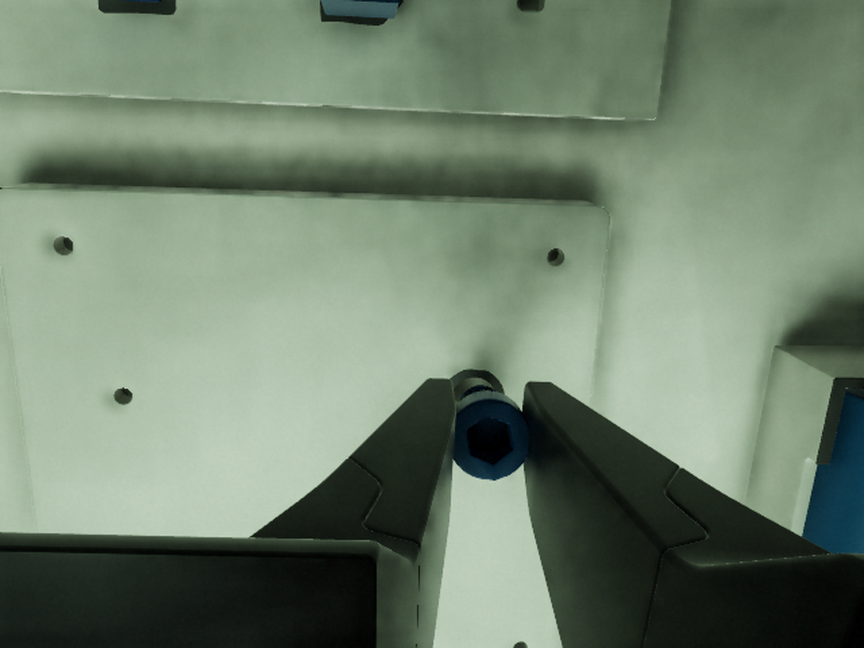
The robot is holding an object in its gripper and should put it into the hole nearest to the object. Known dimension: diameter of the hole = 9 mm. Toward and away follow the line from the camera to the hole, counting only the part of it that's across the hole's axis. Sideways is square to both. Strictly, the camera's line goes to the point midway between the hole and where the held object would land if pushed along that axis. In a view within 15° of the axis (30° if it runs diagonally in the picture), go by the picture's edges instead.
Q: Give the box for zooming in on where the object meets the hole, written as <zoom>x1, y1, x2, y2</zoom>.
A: <zoom>420, 320, 590, 490</zoom>
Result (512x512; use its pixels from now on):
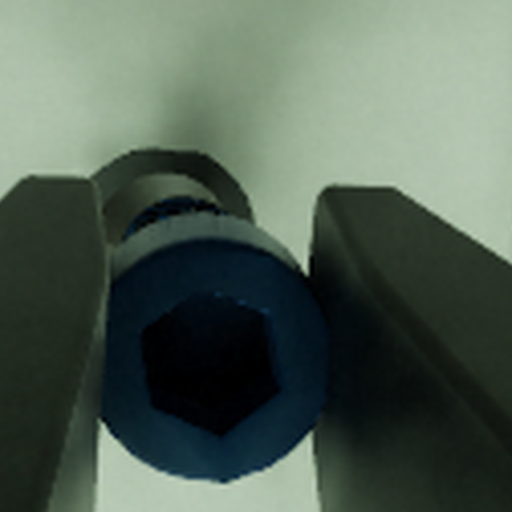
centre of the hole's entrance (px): [160, 237]
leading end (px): [182, 257]
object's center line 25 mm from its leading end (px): [206, 348]
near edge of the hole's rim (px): [136, 178]
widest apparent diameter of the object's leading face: 129 px
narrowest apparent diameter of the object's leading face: 124 px
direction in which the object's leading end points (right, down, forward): [0.02, -0.07, 1.00]
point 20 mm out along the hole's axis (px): [212, 370]
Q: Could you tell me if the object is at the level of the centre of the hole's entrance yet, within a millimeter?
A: no
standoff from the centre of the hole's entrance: 5.2 mm
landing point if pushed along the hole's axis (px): [170, 227]
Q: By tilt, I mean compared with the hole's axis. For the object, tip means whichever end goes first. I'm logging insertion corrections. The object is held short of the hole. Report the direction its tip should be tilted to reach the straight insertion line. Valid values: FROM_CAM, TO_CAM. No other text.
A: TO_CAM
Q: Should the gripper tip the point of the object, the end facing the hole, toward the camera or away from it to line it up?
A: Toward the camera
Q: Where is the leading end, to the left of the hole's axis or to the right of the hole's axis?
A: right
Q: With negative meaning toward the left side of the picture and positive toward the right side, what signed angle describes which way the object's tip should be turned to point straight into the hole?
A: -1.5°
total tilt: 13.7°
